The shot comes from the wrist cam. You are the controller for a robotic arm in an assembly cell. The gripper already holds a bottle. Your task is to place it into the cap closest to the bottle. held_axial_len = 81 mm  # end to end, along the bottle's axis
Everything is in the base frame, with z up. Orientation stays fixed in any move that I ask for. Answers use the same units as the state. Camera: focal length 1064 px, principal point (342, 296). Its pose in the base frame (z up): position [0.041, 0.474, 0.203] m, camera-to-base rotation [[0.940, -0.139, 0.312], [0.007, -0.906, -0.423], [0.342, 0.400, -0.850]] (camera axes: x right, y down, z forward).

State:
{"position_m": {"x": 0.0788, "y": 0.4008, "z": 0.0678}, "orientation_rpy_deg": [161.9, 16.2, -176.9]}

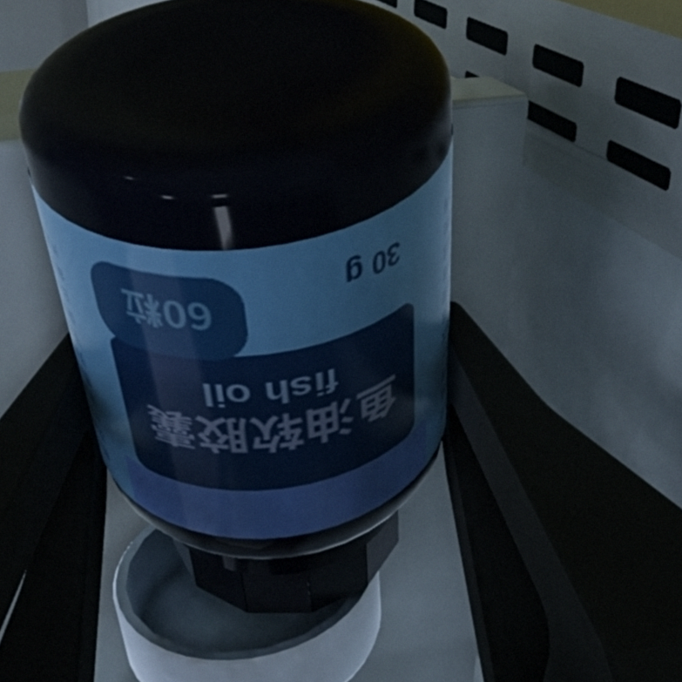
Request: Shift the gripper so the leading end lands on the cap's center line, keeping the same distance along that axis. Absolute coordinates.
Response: {"x": 0.0706, "y": 0.4001, "z": 0.0697}
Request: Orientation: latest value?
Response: [161.9, 16.2, -176.9]
